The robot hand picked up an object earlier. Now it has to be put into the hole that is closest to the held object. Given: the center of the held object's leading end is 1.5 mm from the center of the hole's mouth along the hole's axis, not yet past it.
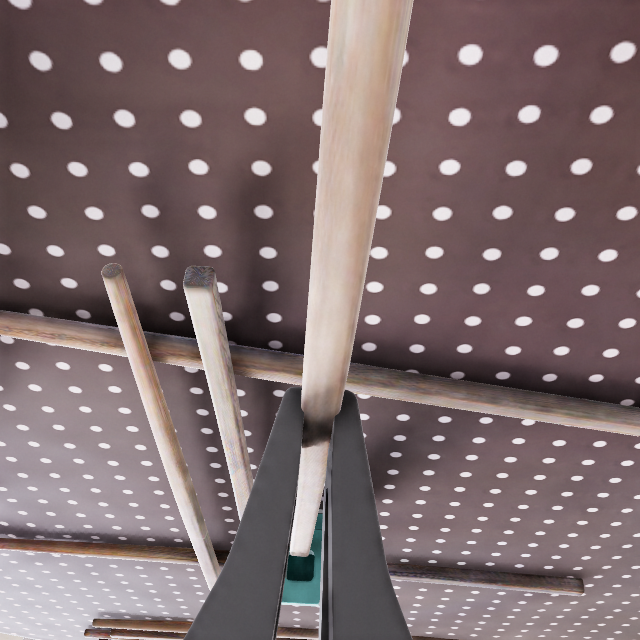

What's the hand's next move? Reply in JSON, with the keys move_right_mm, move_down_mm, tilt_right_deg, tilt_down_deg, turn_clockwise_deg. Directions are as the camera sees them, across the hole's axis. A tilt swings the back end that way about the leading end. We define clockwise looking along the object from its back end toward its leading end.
{"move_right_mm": -0.2, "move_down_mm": 5.7, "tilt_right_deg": -4, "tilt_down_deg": 5, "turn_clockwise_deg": -2}
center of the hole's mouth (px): (299, 564)
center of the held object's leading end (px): (299, 546)
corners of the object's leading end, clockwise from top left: (291, 536), (310, 537), (308, 557), (289, 555)
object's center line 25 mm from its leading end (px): (301, 531)
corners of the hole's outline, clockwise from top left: (285, 548), (315, 550), (313, 581), (283, 580)
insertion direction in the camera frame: [0.01, 0.39, 0.92]
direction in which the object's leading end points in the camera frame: [-0.05, 0.46, 0.88]
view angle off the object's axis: 10°
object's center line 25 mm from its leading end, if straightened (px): (296, 538)
